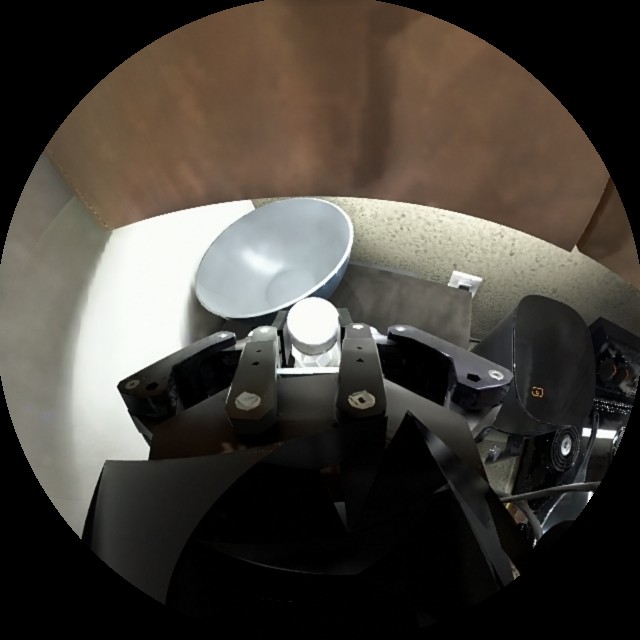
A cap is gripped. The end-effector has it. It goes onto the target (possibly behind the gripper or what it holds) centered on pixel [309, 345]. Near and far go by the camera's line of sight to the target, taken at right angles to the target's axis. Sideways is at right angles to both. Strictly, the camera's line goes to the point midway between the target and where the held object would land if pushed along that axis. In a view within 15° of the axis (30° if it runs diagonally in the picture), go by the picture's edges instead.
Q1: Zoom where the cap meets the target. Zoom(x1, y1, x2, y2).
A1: zoom(270, 280, 370, 380)
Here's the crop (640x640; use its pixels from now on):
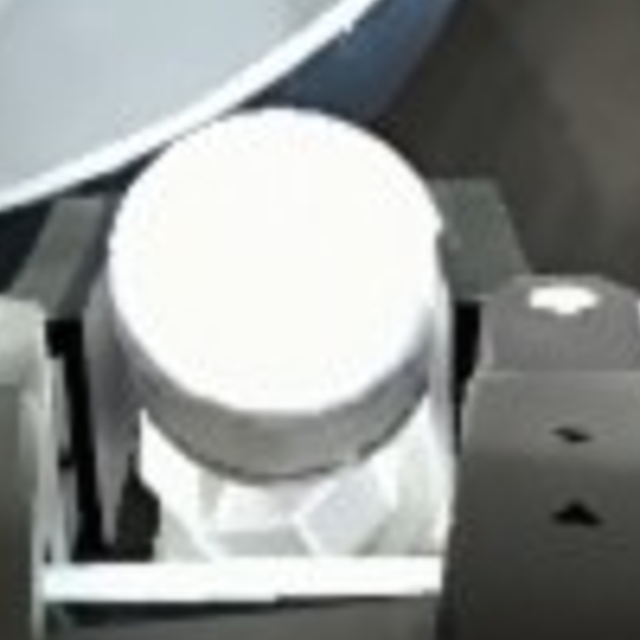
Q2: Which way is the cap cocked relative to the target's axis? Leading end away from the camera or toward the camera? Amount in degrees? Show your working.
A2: Leading end at (281, 339)
20 mm back along its center line: (274, 269)
If it were straight, that would be at (229, 240)
The difference has a component of 43.8 px toward the camera
At about 9.35 px/mm, that's 43.8 / 9.35 = 4.7 mm
Its upper end leans asin(4.7 / 20) = 14° that way, so its leading end points away from the camera
Final answer: Away, 14°
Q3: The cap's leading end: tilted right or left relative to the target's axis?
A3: Left
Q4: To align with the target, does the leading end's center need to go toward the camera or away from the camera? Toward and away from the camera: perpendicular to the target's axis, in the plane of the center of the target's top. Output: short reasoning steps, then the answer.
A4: Leading end at (281, 339), target at (250, 420)
Gap along the axis ≈ 8.4 mm
Pushed straight on, it lands at (300, 373)
Its miss has a component of 14.5 px away from the camera
Scale that way ≈ 8.29 px/mm
Offset = 14.5 / 8.29 = 1.7 mm
Final answer: Toward
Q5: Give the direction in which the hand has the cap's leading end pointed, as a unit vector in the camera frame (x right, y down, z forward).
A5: [0.01, 0.36, 0.93]
